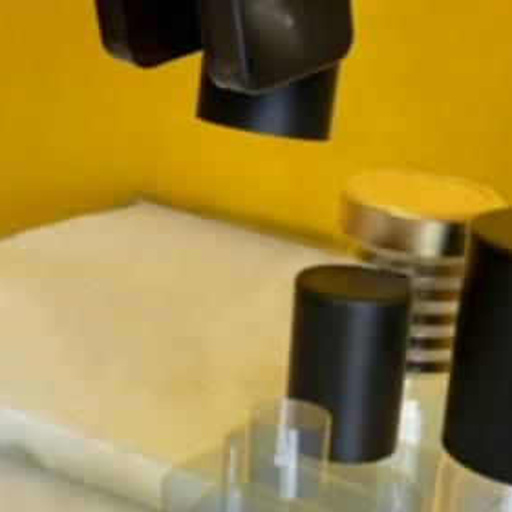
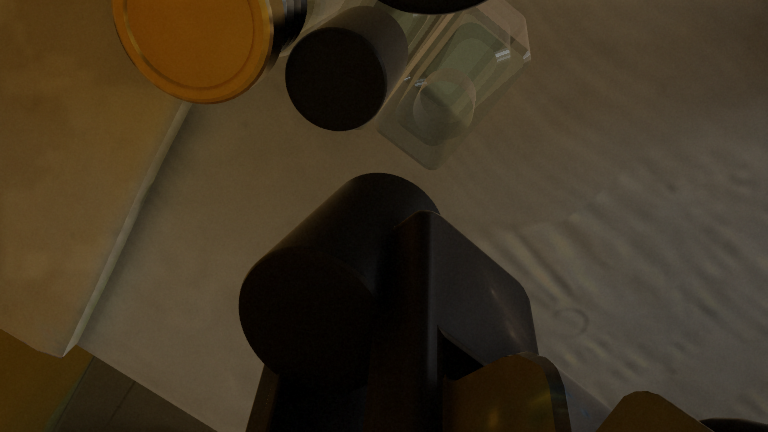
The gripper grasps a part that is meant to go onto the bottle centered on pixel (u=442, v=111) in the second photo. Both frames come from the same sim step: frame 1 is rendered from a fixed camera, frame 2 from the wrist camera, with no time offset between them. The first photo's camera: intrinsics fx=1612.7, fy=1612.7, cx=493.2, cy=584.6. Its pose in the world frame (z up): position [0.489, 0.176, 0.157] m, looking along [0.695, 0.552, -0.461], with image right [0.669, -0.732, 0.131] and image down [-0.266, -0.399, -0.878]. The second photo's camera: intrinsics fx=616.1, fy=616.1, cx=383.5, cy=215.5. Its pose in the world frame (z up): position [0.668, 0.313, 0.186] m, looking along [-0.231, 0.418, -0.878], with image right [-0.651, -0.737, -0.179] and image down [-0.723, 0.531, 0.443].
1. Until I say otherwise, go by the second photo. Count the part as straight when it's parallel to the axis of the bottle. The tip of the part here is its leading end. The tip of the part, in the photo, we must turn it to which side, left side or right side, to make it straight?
left

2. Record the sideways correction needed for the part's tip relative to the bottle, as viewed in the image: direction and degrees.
Left, 8°

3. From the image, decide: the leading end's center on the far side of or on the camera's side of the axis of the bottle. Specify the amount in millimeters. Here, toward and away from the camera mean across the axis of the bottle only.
Far side, 7.9 mm

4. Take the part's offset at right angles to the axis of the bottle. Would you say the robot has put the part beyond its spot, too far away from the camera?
Yes

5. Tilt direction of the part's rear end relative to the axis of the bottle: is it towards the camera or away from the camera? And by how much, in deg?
Towards, 1°
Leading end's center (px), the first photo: (263, 127)
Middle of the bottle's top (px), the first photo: (289, 414)
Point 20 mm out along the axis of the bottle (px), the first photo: (299, 288)
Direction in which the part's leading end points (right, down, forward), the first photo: [-0.18, 0.93, 0.33]
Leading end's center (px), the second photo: (384, 232)
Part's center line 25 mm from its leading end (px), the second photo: (318, 316)
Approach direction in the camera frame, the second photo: [0.18, -0.44, 0.88]
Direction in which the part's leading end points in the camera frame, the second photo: [0.31, -0.37, 0.88]
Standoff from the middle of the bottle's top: 41.6 mm
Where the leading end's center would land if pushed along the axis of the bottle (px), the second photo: (419, 141)
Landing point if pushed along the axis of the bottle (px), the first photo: (245, 398)

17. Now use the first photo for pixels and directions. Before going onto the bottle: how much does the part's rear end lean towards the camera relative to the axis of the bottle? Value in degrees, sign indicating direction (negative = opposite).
-8
